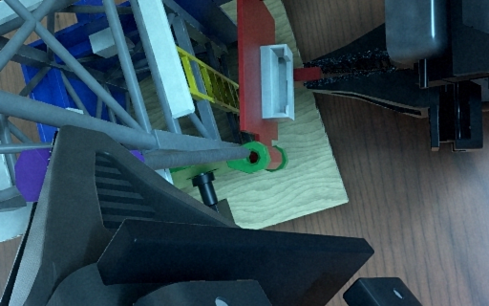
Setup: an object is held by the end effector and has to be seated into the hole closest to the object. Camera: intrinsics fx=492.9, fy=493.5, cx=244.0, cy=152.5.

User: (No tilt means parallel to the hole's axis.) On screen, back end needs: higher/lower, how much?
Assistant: Higher, 5°
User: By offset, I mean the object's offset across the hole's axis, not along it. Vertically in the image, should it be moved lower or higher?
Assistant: Lower
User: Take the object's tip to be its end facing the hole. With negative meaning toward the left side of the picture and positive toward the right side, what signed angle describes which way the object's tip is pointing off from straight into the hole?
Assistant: +17°
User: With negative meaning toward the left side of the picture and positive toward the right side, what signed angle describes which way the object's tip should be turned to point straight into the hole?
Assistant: -17°
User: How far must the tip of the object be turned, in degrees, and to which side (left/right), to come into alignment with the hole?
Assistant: 17 degrees, left
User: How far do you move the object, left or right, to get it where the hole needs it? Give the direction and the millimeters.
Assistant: 3.3 mm left
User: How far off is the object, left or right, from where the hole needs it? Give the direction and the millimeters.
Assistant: 3.3 mm right
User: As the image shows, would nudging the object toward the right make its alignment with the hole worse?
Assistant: Yes
